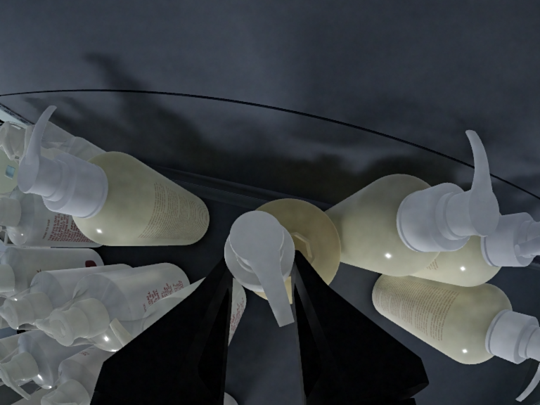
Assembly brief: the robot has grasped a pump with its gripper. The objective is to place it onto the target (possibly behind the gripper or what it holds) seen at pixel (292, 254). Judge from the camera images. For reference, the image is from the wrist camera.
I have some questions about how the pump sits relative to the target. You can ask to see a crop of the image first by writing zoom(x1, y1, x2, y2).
zoom(210, 160, 380, 330)
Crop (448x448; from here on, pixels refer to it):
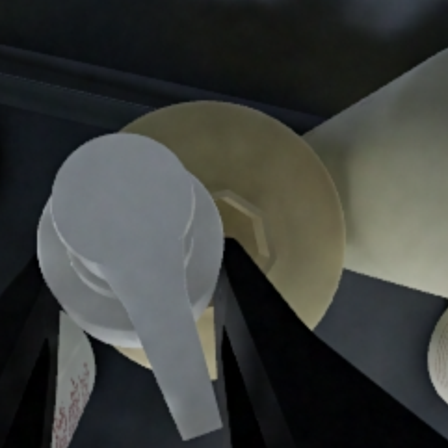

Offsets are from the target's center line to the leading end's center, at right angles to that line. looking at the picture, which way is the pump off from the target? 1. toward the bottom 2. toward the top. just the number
1

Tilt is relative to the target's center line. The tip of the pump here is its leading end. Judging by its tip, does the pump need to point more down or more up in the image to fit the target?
up

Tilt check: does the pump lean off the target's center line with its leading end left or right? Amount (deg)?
0°
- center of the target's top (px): (217, 248)
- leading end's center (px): (135, 267)
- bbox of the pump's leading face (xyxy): [54, 190, 217, 347]
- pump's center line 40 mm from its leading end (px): (121, 196)
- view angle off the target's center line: 5°
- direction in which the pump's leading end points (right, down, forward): [0.01, 0.44, 0.90]

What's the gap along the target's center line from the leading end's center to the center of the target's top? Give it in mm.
Unclear when looking along the axis: about 1 to 16 mm. A look from the side would settle it.
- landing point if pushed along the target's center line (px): (138, 262)
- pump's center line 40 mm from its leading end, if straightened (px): (118, 293)
